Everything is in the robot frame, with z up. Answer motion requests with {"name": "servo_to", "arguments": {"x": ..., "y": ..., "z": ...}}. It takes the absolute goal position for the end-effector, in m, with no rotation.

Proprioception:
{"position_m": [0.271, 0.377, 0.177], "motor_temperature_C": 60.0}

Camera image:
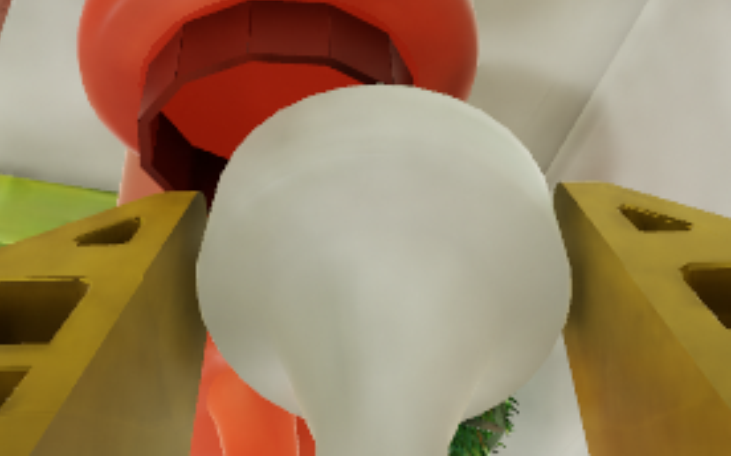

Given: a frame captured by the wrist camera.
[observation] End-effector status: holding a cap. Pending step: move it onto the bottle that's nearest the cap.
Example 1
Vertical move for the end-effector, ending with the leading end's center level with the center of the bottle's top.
{"name": "servo_to", "arguments": {"x": 0.271, "y": 0.377, "z": 0.170}}
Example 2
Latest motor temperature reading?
60.0 C
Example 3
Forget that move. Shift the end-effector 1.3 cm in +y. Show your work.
Now at [0.271, 0.377, 0.177]
Move by [0.000, 0.013, 0.000]
x: 0.271 + 0.000 = 0.271
y: 0.377 + 0.013 = 0.390
z: 0.177 + 0.000 = 0.177
=> {"name": "servo_to", "arguments": {"x": 0.271, "y": 0.390, "z": 0.177}}
